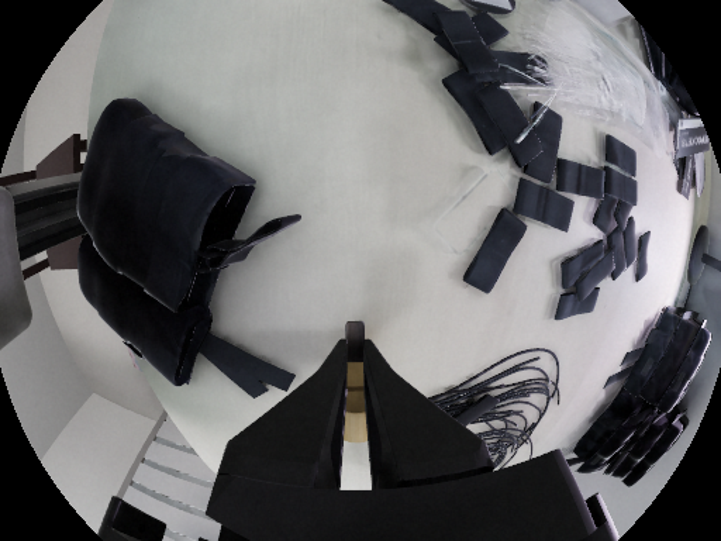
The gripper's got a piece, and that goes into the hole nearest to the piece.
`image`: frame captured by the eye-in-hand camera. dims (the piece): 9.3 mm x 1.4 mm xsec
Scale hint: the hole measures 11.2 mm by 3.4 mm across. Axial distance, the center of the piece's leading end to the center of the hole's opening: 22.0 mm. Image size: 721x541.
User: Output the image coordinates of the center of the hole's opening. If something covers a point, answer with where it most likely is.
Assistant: [356, 388]
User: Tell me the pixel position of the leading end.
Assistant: [355, 361]
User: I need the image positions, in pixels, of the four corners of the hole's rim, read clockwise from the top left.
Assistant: [345, 386], [366, 386], [367, 390], [345, 391]
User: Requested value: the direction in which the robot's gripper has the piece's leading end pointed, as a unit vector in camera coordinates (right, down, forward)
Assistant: [0.01, 0.99, 0.14]
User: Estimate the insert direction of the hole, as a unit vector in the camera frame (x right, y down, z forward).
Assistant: [0.01, 0.94, 0.35]
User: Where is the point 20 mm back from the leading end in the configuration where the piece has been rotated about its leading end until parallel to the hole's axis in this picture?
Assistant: [354, 326]
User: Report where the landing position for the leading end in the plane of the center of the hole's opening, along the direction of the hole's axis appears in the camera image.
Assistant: [356, 392]
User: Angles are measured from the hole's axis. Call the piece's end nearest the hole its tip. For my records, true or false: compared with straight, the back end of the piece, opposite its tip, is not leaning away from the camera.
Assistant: False
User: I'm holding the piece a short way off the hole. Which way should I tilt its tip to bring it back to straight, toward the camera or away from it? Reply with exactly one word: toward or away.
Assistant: away
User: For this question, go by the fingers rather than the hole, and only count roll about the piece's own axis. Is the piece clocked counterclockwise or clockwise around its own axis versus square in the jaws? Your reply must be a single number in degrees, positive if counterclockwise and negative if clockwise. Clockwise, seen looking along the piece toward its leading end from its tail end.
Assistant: -2.2
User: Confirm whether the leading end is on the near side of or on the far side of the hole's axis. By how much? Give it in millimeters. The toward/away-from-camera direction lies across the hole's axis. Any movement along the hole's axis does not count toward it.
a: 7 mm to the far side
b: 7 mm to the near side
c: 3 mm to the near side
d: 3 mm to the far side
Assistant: c
